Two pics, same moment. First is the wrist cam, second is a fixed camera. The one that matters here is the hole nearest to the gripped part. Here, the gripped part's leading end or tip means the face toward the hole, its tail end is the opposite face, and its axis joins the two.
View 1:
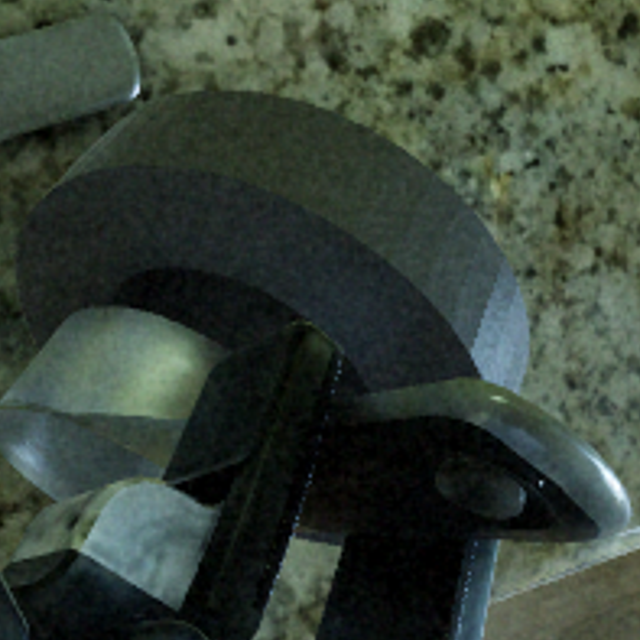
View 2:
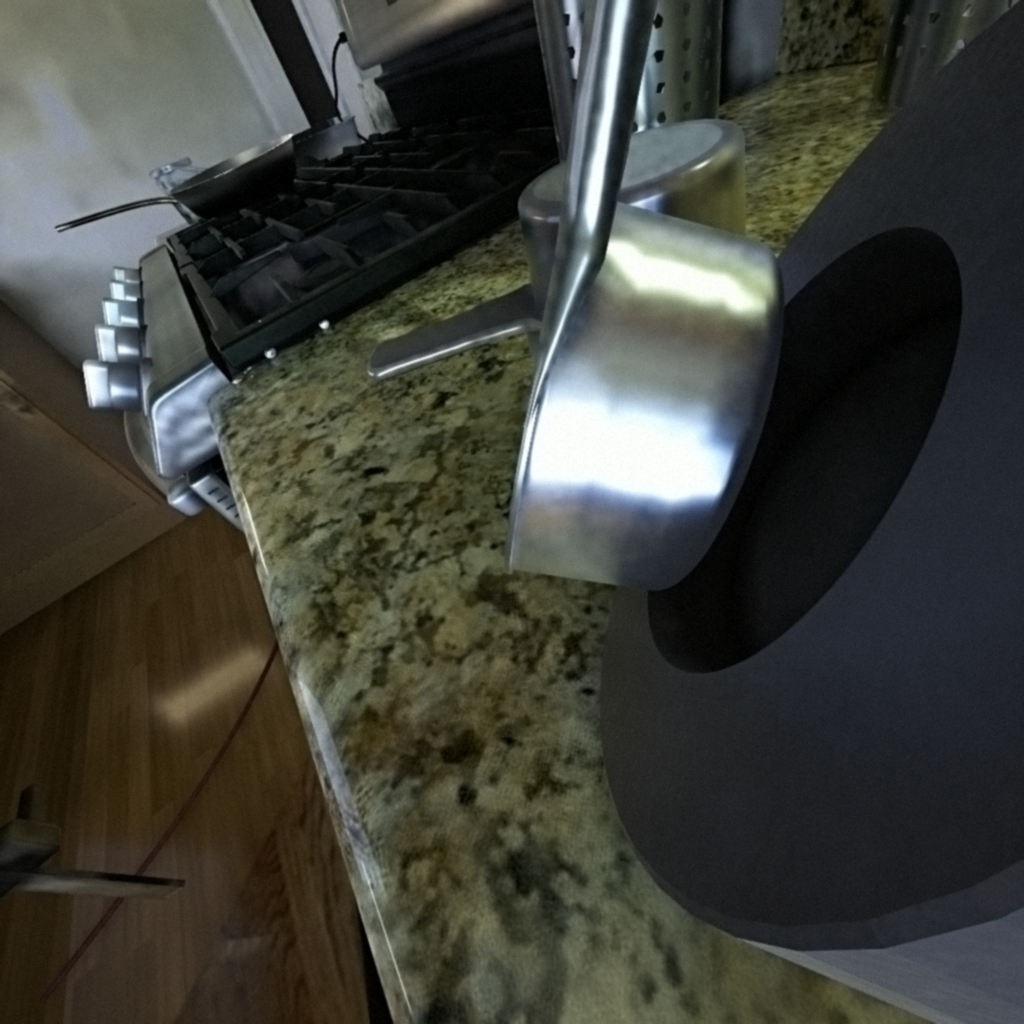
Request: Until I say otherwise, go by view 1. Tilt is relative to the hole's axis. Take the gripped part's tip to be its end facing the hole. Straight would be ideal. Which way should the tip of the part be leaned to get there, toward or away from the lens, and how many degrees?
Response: Away from the lens, 8.8°

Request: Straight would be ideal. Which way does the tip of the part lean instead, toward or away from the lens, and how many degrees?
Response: Toward the lens, 8.8°

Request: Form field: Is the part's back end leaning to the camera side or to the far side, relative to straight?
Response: The back end leans 8.8° to the far side.

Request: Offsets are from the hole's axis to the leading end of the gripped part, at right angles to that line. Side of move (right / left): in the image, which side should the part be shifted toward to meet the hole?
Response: Right

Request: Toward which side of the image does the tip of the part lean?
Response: Left

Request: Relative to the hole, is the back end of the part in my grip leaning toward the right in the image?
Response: Yes
